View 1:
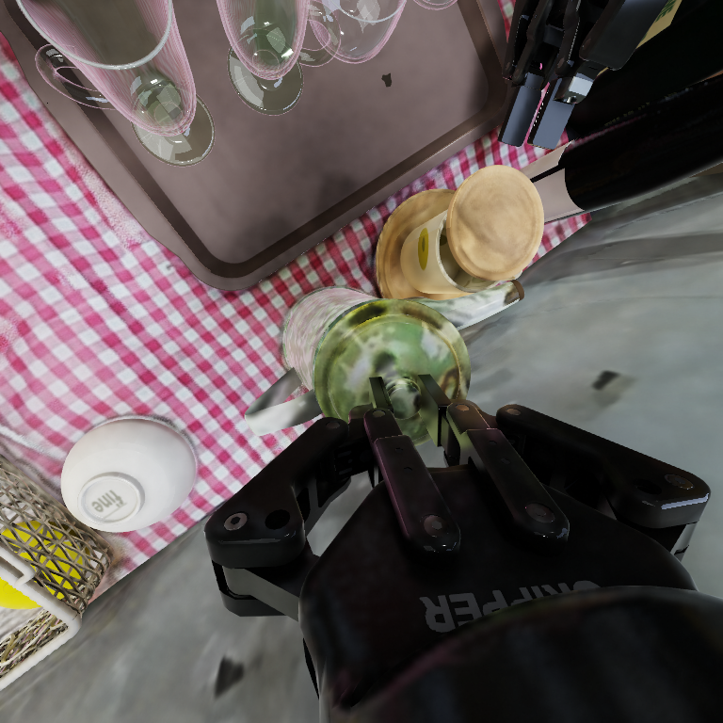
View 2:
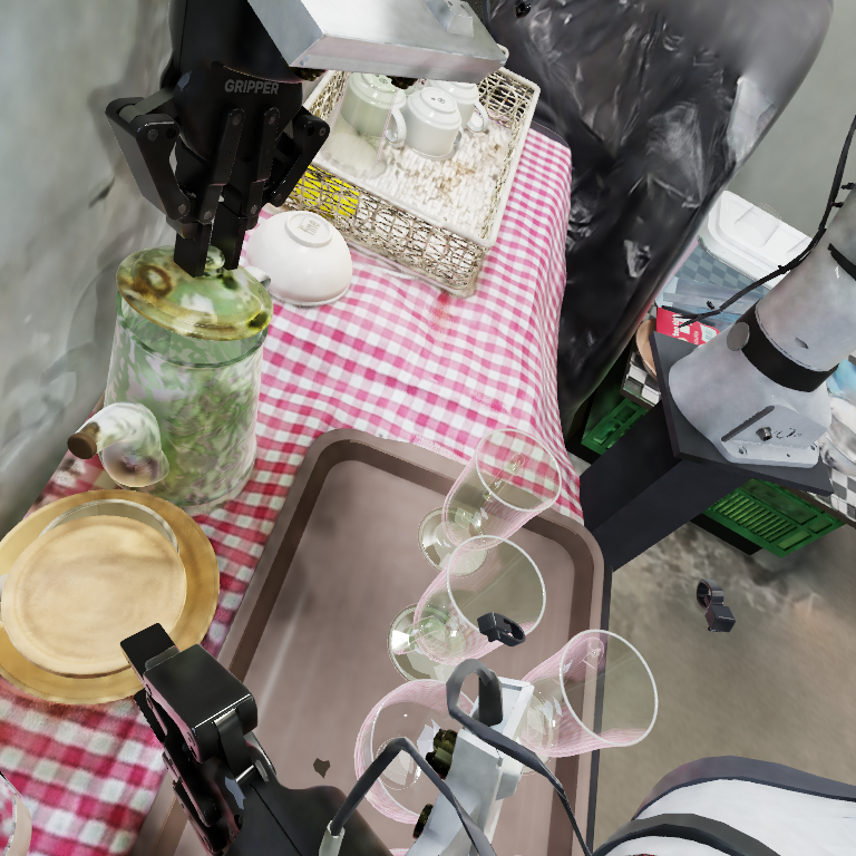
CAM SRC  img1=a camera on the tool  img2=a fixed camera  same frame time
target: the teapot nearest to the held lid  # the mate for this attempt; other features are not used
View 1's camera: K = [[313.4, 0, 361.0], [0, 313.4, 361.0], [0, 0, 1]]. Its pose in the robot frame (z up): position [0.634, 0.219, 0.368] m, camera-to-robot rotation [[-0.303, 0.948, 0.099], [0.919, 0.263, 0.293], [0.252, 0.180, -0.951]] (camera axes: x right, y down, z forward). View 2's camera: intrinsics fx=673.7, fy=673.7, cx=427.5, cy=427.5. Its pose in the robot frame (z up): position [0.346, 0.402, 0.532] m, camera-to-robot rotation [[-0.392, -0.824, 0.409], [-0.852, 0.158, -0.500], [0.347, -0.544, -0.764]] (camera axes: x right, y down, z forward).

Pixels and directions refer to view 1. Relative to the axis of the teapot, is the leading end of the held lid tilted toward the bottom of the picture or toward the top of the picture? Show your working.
Leading end at (392, 379)
30 mm back along its center line: (402, 399)
If it were straight, that would be at (412, 392)
The difference has a component of 7.0 px toward the bottom of the picture
At about 1.83 px/mm, that's 7.0 / 1.83 = 3.8 mm
Its tail end leans asin(3.8 / 30) = 7° that way, so its leading end points toward the top of the picture
Answer: up
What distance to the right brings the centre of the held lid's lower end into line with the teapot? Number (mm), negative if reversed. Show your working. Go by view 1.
Leading end at (392, 379), teapot at (384, 374)
Gap along the axis ≈ 15.5 mm
Pushed straight on, it lands at (384, 373)
Its miss has a component of 0.1 px to the left
Scale that way ≈ 1.43 px/mm
Offset = 0.1 / 1.43 = 0.1 mm
Answer: 0.1
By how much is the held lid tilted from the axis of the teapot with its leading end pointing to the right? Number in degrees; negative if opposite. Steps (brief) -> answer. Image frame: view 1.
Leading end at (392, 379)
30 mm back along its center line: (402, 399)
If it were straight, that would be at (412, 392)
The difference has a component of 9.8 px to the left
At about 1.78 px/mm, that's 9.8 / 1.78 = 5.5 mm
Its tail end leans asin(5.5 / 30) = 11° that way, so its leading end points to the right
Answer: 11
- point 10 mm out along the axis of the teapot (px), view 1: (389, 377)
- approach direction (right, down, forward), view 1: [-0.25, -0.18, 0.95]
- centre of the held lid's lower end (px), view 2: (197, 294)
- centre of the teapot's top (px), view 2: (195, 309)
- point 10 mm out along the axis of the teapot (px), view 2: (196, 299)
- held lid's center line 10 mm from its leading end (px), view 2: (200, 281)
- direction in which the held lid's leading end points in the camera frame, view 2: [-0.38, 0.70, 0.60]
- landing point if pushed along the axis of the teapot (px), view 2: (195, 310)
